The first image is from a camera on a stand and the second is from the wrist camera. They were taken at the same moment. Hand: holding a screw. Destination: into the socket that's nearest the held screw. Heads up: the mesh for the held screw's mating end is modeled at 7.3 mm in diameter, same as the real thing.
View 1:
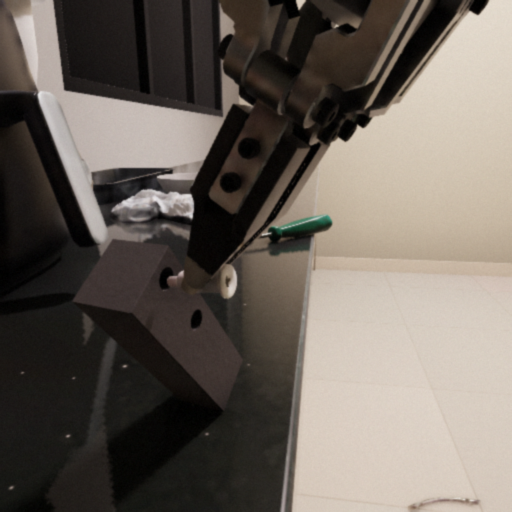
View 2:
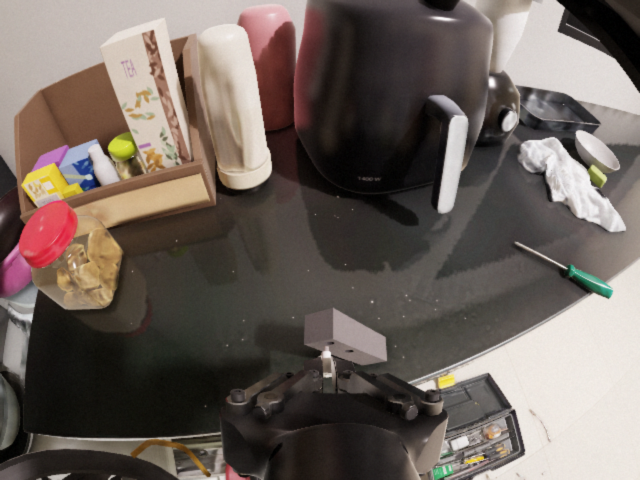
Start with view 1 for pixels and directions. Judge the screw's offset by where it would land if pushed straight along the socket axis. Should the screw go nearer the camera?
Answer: No

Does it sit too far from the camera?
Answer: No.

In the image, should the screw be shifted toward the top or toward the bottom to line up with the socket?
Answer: Toward the top

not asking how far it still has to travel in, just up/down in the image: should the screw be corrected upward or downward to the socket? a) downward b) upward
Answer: b

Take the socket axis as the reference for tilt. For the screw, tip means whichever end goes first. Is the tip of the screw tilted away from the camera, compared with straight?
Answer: Yes

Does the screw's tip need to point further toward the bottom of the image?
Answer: No

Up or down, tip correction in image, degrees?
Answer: Up 7°

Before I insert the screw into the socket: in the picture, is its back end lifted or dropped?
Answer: Lifted
